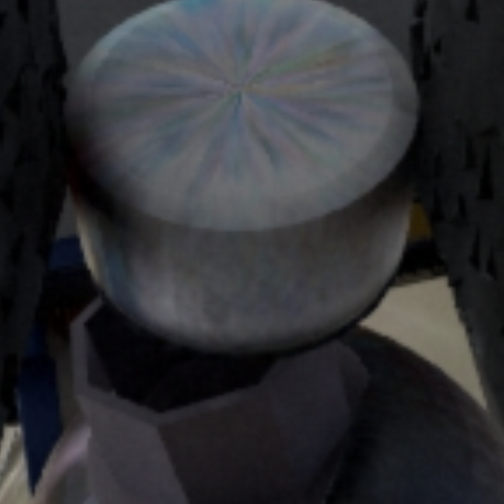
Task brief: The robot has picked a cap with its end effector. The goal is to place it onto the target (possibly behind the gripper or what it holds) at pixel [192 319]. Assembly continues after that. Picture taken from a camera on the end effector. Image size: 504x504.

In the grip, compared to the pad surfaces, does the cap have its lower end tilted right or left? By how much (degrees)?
Right, 1 degree
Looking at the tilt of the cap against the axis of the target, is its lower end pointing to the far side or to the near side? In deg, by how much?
Far side, 15 degrees
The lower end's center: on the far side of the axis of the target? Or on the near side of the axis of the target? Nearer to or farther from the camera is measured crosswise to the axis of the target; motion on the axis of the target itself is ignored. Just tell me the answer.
Far side
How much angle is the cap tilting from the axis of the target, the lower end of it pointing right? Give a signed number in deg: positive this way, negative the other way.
-8
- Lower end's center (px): [243, 226]
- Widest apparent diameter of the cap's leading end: 321 px
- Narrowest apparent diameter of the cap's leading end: 246 px
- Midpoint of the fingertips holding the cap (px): [237, 39]
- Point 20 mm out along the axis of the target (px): [135, 152]
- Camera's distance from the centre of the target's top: 9.8 cm
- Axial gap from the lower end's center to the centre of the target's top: 0.0051 m
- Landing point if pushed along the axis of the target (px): [254, 265]
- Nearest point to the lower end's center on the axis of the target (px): [178, 280]
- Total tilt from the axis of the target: 17 degrees
